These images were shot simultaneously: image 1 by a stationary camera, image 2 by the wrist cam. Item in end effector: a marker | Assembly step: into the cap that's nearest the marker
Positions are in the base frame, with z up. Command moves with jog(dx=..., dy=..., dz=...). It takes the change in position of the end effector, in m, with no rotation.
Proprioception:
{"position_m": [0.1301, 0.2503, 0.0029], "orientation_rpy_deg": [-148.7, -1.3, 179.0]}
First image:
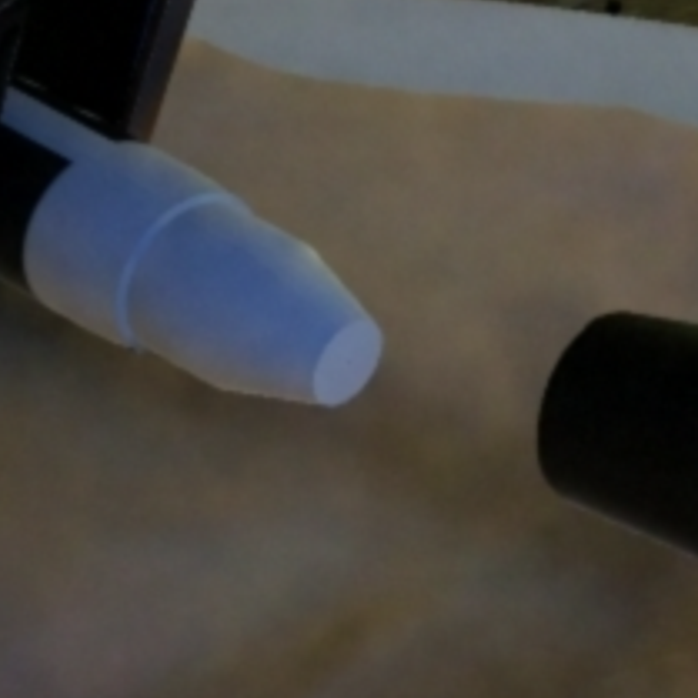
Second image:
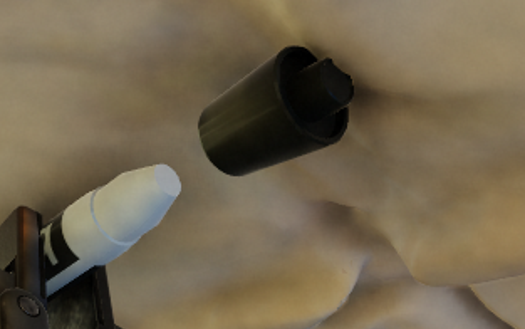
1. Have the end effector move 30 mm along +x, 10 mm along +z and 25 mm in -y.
jog(dx=0.0300, dy=-0.0250, dz=0.0100)
